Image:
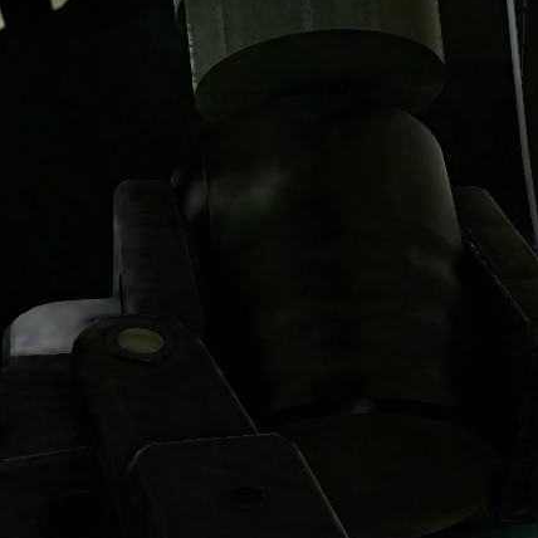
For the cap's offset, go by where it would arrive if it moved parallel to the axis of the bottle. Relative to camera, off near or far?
Far
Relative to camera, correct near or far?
Near
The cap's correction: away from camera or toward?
Toward the camera.
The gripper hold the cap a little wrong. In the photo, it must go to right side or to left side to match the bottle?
Right side
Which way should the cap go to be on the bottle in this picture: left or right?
right
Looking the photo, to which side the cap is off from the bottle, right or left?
Left
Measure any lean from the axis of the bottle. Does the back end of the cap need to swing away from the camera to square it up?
Yes
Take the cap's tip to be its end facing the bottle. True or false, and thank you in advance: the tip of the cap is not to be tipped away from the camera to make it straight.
True
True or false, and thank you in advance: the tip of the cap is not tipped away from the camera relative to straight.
False
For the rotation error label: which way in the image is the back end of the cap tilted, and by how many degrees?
Right, 2°
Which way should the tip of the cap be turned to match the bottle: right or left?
Right
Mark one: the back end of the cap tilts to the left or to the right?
right
